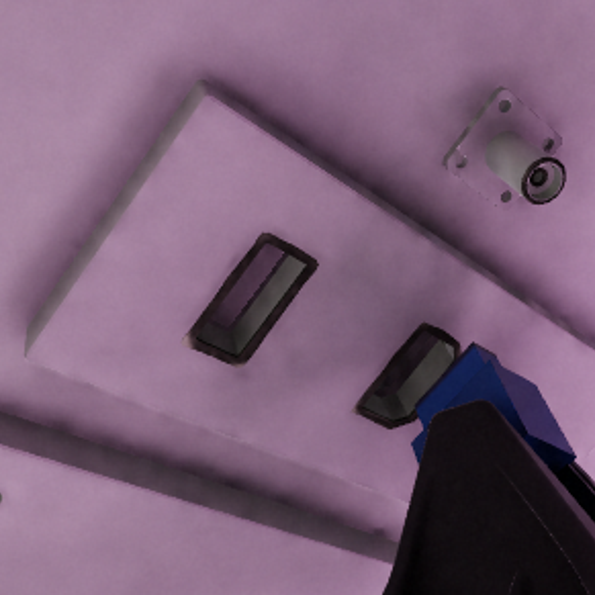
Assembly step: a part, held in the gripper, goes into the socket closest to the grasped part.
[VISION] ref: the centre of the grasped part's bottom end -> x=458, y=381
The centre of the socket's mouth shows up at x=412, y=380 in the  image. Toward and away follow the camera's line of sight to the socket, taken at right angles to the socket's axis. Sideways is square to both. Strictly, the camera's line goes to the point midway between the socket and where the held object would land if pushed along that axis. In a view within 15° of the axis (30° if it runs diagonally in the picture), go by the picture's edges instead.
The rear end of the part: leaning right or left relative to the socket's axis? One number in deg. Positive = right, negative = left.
-7
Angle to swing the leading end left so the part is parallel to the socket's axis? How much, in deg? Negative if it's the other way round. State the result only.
7
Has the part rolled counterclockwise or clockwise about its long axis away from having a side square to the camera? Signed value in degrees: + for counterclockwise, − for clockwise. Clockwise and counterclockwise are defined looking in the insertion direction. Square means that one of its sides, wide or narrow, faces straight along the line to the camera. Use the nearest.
29
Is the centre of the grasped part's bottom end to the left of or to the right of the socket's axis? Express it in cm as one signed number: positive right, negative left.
0.70
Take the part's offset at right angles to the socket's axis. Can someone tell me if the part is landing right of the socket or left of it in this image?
It's landing right of it.
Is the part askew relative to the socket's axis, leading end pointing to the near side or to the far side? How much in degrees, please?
near side, 3°
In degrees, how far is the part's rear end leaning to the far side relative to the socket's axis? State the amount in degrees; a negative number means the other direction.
3
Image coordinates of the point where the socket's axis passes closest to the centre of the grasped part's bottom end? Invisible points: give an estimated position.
x=430, y=408
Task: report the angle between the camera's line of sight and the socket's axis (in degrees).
41°
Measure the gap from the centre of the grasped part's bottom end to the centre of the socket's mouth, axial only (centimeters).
0.94 cm
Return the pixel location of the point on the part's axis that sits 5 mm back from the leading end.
x=466, y=399
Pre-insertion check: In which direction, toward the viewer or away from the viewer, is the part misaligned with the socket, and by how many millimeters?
Toward the viewer, 1.7 mm
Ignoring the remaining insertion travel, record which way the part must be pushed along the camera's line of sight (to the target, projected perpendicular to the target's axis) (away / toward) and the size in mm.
Away, 1.7 mm
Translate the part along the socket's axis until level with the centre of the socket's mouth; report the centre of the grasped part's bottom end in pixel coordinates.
x=439, y=354
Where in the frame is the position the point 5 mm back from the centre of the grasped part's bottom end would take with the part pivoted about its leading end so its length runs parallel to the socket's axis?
x=469, y=397
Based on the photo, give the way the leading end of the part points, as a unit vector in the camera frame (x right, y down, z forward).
[-0.29, -0.57, 0.77]
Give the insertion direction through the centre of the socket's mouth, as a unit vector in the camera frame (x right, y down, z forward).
[-0.38, -0.47, 0.79]
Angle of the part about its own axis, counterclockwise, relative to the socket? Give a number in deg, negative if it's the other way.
2
